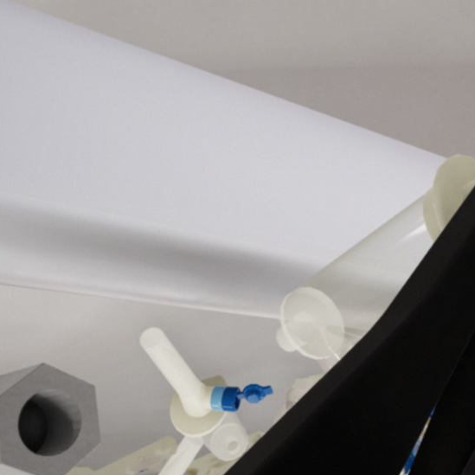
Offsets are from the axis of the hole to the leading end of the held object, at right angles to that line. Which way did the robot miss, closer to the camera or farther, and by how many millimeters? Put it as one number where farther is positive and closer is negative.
+1.6 mm
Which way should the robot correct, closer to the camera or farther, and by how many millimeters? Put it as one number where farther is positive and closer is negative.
-1.6 mm
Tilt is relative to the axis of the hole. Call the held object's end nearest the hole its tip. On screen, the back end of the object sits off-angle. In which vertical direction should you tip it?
Down
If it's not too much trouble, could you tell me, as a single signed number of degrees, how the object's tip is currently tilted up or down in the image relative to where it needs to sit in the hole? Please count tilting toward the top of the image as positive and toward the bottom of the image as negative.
-13°
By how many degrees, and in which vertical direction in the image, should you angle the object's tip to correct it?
13° up
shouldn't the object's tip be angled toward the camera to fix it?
yes
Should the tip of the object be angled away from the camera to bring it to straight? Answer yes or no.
no
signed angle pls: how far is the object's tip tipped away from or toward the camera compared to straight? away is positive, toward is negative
+3°
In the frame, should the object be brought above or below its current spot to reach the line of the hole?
Below
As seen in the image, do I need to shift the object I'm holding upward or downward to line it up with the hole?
downward
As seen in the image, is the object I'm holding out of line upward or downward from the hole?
upward
